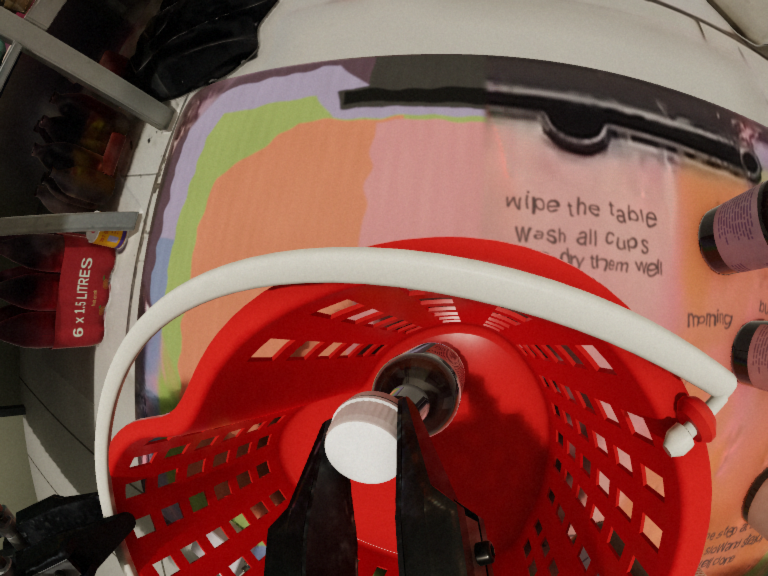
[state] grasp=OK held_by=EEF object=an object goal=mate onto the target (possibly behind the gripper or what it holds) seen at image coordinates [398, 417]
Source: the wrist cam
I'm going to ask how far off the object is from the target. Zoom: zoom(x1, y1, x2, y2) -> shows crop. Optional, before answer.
zoom(310, 360, 440, 490)
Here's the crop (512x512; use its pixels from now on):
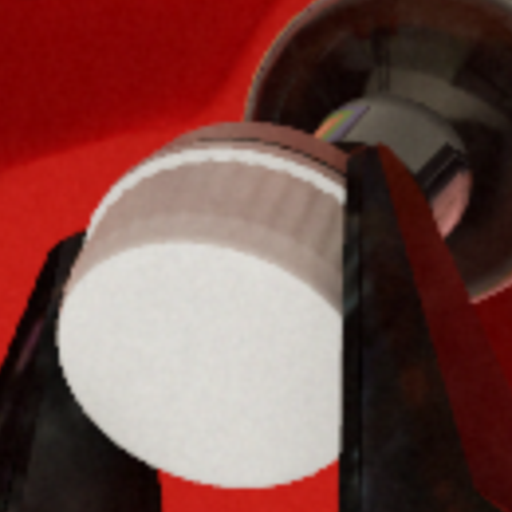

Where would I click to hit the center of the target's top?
(347, 225)

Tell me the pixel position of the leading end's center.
(263, 246)

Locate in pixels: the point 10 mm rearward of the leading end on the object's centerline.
(229, 327)

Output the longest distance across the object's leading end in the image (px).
297

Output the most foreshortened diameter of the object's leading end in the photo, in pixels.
235

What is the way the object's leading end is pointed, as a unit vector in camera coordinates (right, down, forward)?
[0.20, -0.19, 0.96]

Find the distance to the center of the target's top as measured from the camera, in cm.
11.2 cm

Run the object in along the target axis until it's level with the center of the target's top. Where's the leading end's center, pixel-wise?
(312, 196)

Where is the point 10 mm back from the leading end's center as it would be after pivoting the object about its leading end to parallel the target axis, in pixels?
(219, 291)

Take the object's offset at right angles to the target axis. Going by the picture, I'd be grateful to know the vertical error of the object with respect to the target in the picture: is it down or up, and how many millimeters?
Up, 2.3 mm

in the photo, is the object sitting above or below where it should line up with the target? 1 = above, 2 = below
1

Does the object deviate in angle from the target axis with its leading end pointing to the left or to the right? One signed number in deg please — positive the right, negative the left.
-3

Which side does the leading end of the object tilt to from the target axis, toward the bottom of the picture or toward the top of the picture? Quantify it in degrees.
15° up

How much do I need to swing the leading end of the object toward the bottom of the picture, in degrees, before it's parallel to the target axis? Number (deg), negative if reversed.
15

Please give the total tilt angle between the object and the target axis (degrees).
16
